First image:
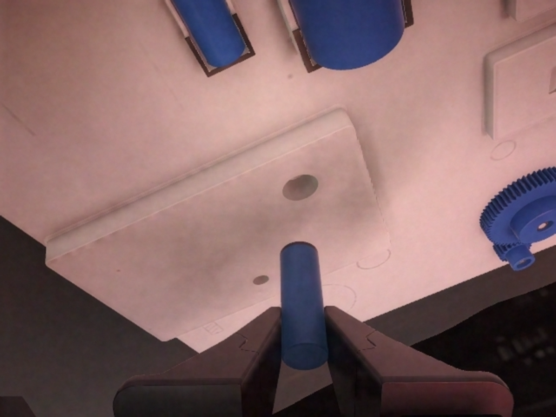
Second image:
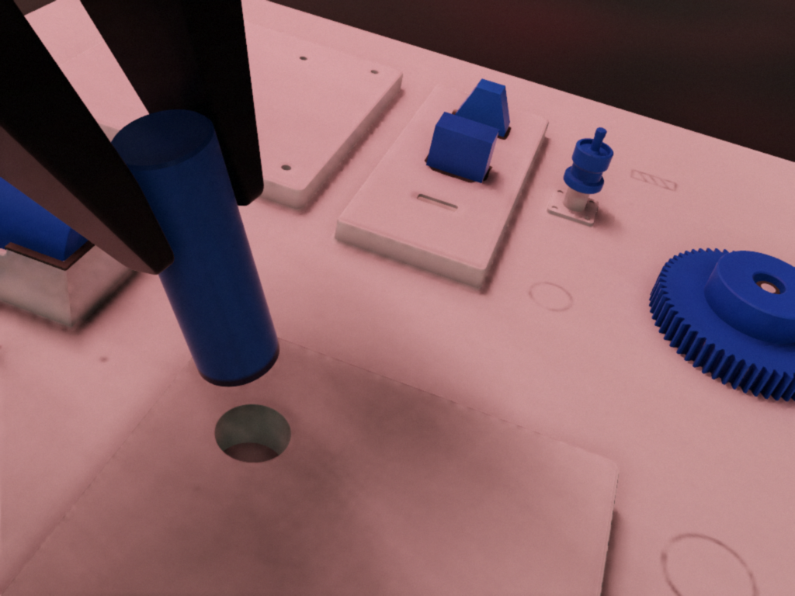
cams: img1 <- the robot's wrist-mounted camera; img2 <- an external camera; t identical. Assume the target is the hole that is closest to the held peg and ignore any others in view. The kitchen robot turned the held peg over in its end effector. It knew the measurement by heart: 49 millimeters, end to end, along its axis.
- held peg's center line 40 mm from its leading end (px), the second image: (179, 186)

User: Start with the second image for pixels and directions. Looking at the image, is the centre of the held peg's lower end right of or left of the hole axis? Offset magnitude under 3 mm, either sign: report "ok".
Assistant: left

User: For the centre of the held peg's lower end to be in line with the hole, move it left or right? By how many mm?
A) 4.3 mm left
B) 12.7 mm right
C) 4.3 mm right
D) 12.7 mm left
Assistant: C
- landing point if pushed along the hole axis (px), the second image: (230, 465)
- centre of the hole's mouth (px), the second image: (253, 432)
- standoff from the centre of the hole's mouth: 33.0 mm

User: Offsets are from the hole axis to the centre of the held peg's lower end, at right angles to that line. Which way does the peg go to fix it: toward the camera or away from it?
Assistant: Away from the camera, 9.6 mm.
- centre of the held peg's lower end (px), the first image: (299, 254)
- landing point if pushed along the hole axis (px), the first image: (279, 197)
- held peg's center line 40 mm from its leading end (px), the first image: (304, 335)
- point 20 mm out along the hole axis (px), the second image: (259, 369)
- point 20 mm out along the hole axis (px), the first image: (313, 221)

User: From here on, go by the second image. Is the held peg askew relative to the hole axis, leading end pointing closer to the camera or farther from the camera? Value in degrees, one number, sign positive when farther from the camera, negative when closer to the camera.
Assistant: 3
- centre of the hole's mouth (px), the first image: (300, 188)
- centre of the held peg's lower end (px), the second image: (238, 356)

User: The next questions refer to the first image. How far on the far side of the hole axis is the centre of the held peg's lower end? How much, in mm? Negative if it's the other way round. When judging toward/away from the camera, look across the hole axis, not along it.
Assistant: 0.7

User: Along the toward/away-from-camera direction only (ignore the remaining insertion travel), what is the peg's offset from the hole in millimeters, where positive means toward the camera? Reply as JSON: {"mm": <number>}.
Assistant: {"mm": -0.7}

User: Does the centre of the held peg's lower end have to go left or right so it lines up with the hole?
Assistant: right

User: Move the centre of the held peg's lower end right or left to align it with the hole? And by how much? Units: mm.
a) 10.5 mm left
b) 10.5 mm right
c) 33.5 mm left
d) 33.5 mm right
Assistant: b
